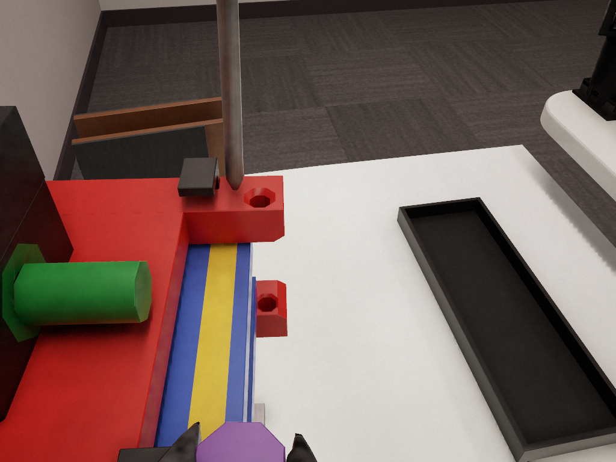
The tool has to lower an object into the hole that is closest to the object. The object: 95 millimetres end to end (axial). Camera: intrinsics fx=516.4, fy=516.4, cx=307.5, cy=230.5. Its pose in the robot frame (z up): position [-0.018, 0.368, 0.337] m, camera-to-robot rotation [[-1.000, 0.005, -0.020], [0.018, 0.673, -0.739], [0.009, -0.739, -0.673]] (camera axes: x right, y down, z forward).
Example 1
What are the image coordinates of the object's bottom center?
(235, 189)
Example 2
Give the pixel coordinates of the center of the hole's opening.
(259, 197)
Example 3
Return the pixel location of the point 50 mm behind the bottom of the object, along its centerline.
(229, 53)
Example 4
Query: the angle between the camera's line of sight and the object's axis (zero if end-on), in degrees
55°
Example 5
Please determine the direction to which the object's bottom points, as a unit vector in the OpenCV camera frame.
[-0.05, 0.77, 0.63]
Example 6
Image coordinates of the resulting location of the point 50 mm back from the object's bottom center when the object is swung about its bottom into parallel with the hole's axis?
(221, 56)
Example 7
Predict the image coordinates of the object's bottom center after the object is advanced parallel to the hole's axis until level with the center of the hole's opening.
(235, 192)
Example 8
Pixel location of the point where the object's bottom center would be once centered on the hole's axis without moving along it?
(259, 194)
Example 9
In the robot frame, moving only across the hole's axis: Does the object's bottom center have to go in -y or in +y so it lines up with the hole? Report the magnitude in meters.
+y, 0.003 m
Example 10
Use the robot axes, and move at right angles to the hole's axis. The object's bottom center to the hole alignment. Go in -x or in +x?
-x
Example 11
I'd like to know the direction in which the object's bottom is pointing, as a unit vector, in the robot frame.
[0.04, 0.06, -1.00]
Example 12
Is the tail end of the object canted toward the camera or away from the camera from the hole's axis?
Away
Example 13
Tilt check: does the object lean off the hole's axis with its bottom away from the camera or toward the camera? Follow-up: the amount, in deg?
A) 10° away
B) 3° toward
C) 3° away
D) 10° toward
B
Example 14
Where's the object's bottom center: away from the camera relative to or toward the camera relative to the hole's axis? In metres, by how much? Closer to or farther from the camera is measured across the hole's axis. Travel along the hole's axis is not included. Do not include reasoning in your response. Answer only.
Away, 0.004 m
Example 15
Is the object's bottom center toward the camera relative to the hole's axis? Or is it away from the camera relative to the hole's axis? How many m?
Away, 0.004 m
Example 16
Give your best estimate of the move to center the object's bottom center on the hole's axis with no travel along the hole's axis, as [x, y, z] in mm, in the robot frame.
[-8.9, 3.1, 0.0]
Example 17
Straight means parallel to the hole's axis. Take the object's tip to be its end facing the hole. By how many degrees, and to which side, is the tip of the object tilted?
3° to the left
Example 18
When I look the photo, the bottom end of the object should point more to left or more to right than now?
right
